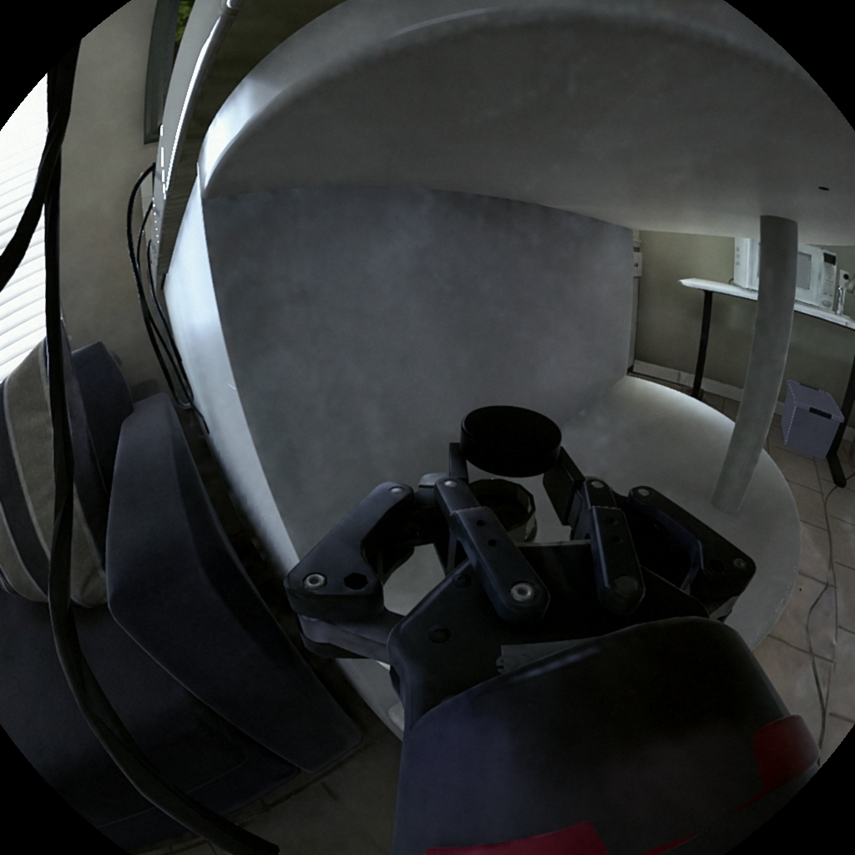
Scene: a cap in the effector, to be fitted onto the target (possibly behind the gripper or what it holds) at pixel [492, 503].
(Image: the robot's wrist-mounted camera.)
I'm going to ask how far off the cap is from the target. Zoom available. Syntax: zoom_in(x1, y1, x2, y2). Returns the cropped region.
zoom_in(360, 380, 580, 600)
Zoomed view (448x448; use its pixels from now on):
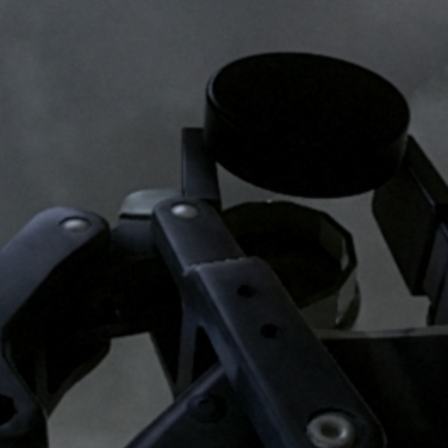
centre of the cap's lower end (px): (303, 140)
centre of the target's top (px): (270, 251)
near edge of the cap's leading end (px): (304, 199)
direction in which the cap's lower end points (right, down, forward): [-0.02, 0.88, 0.47]
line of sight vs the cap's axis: 60°
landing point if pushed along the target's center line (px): (301, 210)
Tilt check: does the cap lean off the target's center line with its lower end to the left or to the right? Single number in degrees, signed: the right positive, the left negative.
-6
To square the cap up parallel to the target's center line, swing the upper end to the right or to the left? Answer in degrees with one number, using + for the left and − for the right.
6
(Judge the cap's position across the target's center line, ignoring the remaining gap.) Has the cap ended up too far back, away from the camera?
Yes
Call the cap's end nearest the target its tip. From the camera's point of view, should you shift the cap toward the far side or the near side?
The near side
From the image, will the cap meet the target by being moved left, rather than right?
Yes
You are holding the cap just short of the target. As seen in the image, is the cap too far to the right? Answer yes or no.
Yes
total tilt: 6°
